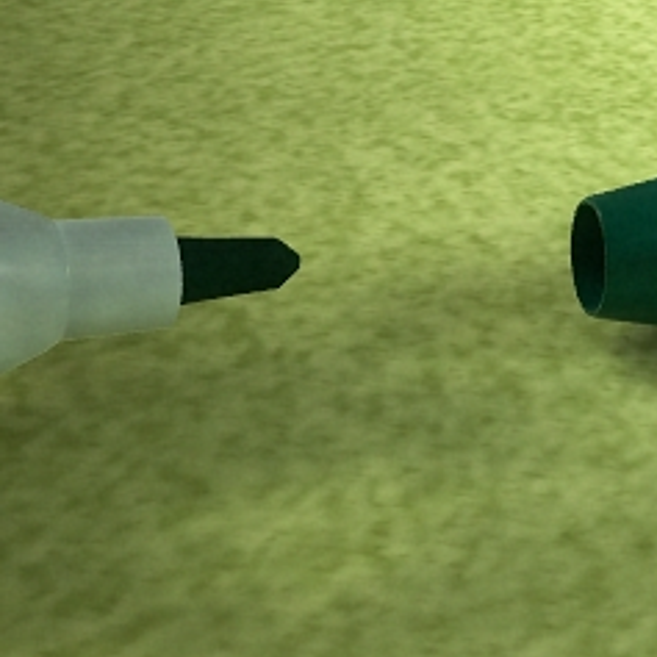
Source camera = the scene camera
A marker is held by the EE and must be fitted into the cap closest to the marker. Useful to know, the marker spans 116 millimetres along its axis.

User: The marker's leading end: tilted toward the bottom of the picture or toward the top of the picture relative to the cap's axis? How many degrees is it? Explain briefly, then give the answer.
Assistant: Leading end at (297, 261)
20 mm back along its center line: (67, 279)
If it were straight, that would be at (59, 276)
The difference has a component of 3.9 px toward the bottom of the picture
At about 11.59 px/mm, that's 3.9 / 11.59 = 0.3 mm
Its back end leans asin(0.3 / 20) = 1° that way, so its leading end points toward the top of the picture
Final answer: up, 1°

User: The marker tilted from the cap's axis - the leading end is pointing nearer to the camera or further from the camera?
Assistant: further

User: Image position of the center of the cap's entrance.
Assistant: (588, 257)

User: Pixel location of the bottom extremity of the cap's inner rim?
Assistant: (591, 312)

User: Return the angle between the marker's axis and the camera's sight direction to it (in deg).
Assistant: 70°

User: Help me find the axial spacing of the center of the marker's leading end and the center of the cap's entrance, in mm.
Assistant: 28.5 mm

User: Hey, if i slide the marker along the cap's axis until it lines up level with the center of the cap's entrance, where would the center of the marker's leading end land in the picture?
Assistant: (595, 241)
